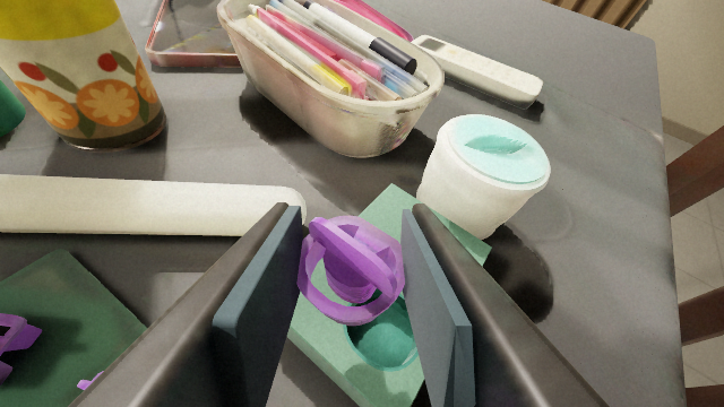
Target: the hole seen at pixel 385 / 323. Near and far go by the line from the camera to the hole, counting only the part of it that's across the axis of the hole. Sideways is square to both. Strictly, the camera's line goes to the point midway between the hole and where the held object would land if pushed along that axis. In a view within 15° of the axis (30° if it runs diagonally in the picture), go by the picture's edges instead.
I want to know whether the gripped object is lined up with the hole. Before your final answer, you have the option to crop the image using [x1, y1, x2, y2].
[200, 87, 520, 407]
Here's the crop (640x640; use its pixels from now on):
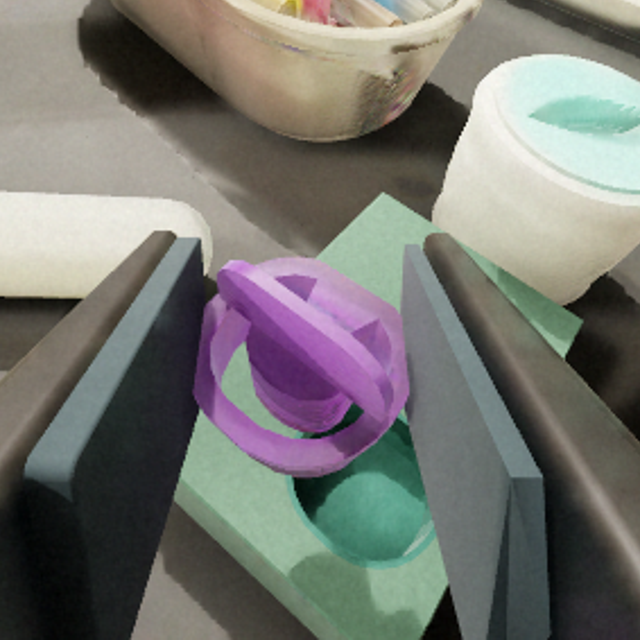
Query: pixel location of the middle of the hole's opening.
[369, 472]
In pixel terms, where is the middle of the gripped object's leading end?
[302, 384]
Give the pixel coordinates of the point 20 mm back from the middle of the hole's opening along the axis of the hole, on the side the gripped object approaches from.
[394, 438]
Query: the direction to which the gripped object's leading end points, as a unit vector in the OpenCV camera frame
[-0.02, 0.61, 0.79]
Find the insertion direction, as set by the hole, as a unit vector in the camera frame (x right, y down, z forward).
[-0.15, 0.62, 0.77]
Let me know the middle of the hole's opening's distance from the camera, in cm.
11.9 cm
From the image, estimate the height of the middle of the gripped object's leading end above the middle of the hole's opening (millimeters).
34.8 mm
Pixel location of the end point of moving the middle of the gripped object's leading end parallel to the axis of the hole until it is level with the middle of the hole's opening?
[280, 458]
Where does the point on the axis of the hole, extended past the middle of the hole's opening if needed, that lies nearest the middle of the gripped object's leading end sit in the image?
[419, 405]
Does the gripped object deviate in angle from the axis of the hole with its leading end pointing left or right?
Right
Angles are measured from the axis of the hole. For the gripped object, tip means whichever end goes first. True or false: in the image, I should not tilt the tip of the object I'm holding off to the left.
False
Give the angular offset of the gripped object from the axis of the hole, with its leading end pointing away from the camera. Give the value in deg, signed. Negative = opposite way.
4
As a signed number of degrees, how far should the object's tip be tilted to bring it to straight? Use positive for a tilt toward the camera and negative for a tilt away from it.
+4°
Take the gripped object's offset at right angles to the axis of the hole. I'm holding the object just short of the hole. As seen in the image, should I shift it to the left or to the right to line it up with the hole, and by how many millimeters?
To the right, 16.4 mm
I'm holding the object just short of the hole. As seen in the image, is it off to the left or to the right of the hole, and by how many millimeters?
To the left, 16.4 mm
